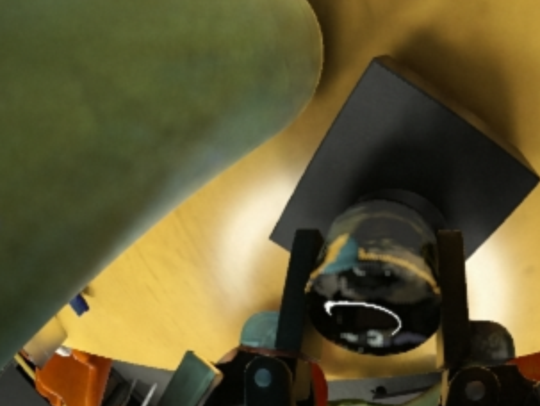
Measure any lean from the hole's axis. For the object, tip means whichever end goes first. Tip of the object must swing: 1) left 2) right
2
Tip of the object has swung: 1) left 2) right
1
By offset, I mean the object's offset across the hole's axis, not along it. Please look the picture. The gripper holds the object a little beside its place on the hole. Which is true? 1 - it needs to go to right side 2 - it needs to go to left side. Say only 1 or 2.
1
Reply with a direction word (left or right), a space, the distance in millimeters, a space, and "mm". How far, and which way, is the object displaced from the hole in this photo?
left 3.7 mm
